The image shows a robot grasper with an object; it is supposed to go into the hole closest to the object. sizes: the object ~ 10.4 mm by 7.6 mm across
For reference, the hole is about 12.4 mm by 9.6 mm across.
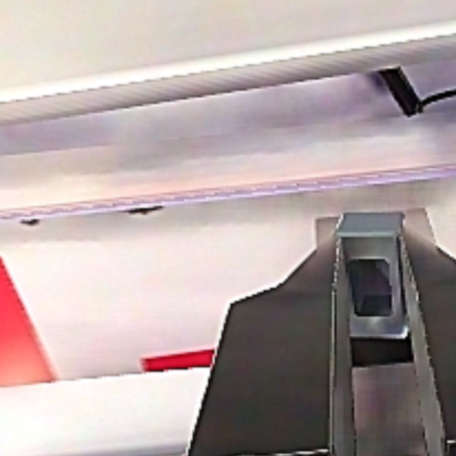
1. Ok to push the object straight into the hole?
No. Roll the object 13° counterclockwise, as seen from its back end. Then push it straight in.
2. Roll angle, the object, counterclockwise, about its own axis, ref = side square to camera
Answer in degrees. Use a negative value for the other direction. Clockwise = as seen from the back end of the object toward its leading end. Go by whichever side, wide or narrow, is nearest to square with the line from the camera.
-12
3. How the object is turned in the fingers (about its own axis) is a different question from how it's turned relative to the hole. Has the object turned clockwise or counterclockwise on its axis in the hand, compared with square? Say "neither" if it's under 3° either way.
clockwise
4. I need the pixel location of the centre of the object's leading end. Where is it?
(379, 326)
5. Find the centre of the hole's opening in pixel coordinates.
(380, 345)
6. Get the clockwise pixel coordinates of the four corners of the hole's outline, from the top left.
(343, 333), (412, 326), (419, 358), (345, 366)
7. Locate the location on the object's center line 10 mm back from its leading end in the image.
(374, 275)
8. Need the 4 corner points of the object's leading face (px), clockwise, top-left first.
(353, 314), (412, 314), (407, 339), (345, 339)
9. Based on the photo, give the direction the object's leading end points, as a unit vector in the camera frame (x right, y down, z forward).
[0.09, 0.86, 0.51]
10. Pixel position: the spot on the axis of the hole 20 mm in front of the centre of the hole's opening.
(371, 243)
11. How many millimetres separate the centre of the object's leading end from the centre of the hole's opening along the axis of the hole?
3.9 mm
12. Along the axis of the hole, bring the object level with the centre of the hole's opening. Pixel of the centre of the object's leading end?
(381, 344)
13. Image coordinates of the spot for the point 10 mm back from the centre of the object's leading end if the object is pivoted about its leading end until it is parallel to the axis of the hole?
(375, 276)
